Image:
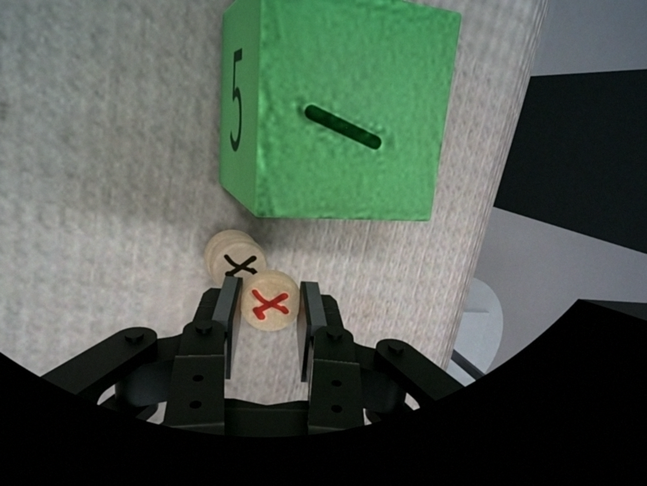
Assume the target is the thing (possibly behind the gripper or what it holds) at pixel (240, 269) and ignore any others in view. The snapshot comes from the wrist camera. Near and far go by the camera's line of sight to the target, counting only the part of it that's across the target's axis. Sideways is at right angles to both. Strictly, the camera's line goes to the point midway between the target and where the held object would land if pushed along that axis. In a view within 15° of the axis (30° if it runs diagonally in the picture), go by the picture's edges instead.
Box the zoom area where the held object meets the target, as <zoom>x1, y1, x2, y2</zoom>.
<zoom>160, 200, 340, 380</zoom>
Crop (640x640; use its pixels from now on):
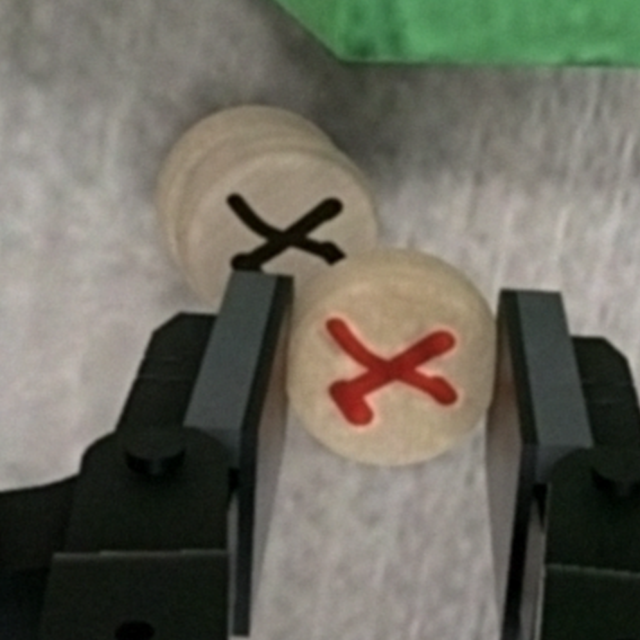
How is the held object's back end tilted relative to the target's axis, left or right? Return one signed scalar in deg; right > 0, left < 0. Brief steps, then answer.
Leading end at [393, 336]
10 mm back along its center line: [391, 376]
If it were straight, that would be at [415, 371]
The difference has a component of 23.4 px left
At about 9.15 px/mm, that's 23.4 / 9.15 = 2.6 mm
Its back end leans asin(2.6 / 10) = 15° that way, so its leading end points right
Answer: -15
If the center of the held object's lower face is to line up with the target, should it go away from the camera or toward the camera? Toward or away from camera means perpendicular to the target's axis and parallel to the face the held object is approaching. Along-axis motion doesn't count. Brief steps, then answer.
Leading end at [393, 336], target at [286, 245]
Gap along the axis ≈ 13.8 mm
Pushed straight on, it lands at [365, 293]
Its miss has a component of 82.4 px away from the camera
Scale that way ≈ 7.44 px/mm
Offset = 82.4 / 7.44 = 11.1 mm
Answer: toward
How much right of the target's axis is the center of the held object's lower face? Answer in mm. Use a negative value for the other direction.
5.2
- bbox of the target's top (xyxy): [188, 152, 380, 335]
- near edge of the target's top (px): [238, 166]
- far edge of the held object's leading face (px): [438, 417]
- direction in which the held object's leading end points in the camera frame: [-0.09, -0.33, 0.94]
